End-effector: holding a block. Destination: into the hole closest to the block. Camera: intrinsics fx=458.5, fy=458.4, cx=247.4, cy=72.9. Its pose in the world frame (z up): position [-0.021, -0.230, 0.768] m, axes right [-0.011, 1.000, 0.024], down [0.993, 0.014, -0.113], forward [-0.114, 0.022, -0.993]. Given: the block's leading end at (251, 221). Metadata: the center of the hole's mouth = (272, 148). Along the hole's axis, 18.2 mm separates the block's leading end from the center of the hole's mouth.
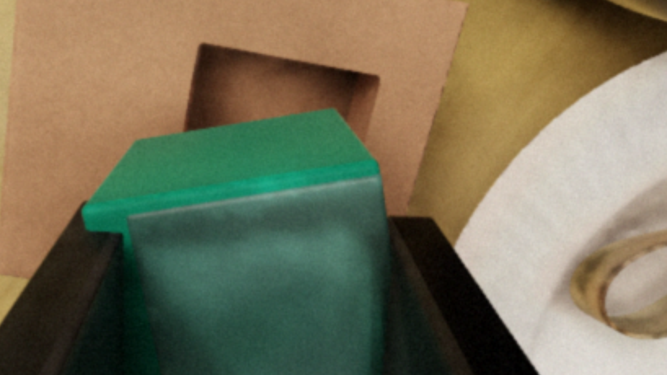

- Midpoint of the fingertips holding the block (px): (253, 269)
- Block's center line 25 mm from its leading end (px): (254, 326)
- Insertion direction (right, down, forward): [-0.02, -0.23, 0.97]
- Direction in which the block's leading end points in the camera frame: [0.00, -0.16, 0.99]
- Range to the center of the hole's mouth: 9.5 cm
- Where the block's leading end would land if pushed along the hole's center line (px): (249, 173)
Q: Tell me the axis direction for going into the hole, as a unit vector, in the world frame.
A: [-0.34, 0.00, -0.94]
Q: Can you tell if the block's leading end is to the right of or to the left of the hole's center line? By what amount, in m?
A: Left, 0.0052 m
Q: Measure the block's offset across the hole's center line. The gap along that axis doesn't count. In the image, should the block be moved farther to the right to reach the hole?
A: Yes
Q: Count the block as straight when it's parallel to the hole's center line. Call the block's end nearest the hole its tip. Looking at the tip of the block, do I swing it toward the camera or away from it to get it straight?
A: Toward
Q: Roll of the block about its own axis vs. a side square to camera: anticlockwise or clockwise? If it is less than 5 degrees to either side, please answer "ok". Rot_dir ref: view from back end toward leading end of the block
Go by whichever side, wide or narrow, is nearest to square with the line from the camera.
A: Anticlockwise
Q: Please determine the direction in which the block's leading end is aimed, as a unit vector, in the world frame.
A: [-0.27, 0.01, -0.96]
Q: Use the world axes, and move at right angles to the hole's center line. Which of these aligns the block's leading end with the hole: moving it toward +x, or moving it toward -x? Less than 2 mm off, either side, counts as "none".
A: -x
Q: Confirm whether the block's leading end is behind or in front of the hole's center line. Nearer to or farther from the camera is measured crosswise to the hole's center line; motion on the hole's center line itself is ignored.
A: Behind
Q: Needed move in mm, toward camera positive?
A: 5.0 mm
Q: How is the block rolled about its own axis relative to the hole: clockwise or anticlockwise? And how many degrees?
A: Anticlockwise, 20 degrees
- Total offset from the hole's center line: 0.0072 m
